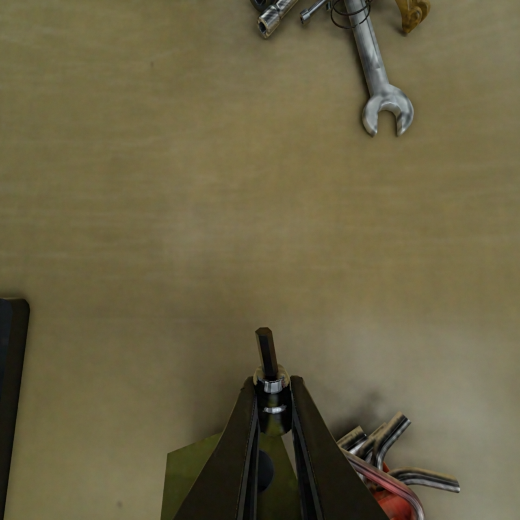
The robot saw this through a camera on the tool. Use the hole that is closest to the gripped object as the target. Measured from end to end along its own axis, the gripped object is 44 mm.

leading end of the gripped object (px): (274, 419)
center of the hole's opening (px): (252, 469)
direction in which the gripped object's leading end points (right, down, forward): [0.10, 0.95, 0.29]
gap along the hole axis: 17.8 mm
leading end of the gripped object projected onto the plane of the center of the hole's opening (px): (278, 448)
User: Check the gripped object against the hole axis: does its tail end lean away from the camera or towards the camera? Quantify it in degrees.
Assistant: away, 1 degree
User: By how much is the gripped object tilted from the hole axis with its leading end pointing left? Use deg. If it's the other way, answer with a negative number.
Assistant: 1
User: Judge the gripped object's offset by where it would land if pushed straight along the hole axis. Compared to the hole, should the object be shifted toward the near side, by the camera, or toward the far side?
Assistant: Toward the near side, 4.8 mm.
